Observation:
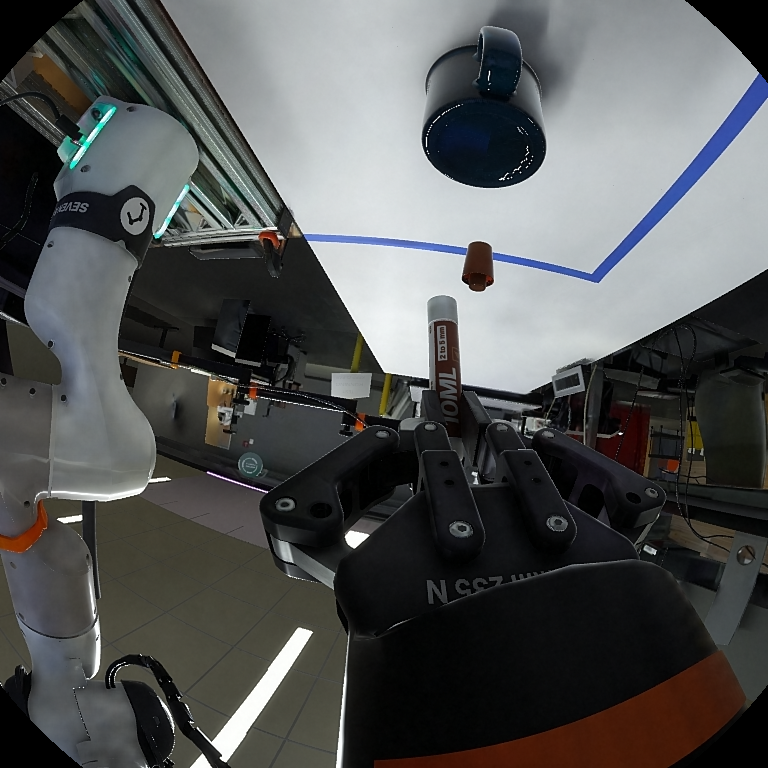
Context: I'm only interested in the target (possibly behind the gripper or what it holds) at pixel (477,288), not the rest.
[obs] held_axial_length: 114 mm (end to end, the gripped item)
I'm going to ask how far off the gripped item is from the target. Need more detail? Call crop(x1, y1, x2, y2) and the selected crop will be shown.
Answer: crop(370, 250, 510, 390)
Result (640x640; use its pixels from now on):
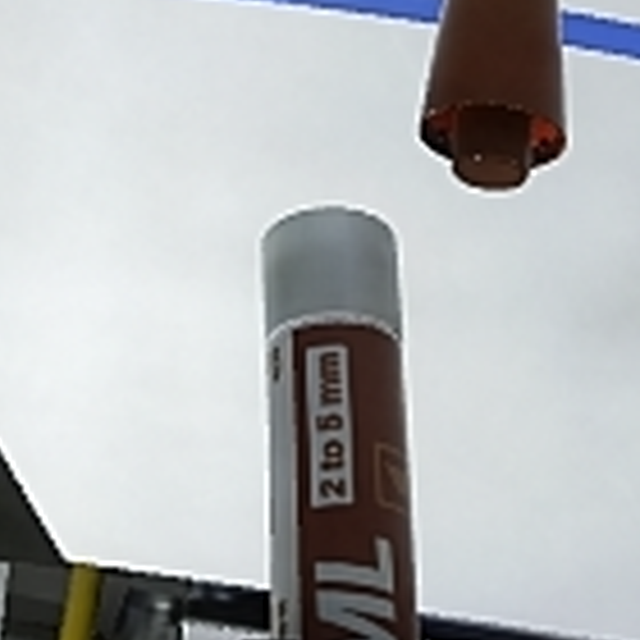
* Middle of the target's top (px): (489, 176)
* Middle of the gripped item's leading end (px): (328, 243)
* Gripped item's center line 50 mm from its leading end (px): (344, 604)
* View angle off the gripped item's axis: 58°
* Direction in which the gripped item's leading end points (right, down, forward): [0.03, -0.95, 0.32]
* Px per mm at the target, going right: 8.0
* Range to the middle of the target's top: 19.6 cm
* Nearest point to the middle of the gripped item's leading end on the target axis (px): (485, 225)
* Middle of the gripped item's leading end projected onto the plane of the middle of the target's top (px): (334, 196)
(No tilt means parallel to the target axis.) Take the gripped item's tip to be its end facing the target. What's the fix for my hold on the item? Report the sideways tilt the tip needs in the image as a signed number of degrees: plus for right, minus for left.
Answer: 9°
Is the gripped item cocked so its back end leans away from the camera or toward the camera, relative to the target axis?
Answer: Toward
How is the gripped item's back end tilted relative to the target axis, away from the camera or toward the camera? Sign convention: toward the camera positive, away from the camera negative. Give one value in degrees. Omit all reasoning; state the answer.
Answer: 10
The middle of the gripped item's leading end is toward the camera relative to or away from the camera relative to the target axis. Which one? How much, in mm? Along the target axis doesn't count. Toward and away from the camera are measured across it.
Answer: Away, 11.9 mm
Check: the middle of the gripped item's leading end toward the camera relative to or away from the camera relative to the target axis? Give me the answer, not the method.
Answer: Away
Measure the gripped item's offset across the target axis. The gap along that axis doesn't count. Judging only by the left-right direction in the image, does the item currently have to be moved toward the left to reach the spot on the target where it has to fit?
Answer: No
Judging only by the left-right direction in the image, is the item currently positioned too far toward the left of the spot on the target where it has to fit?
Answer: Yes
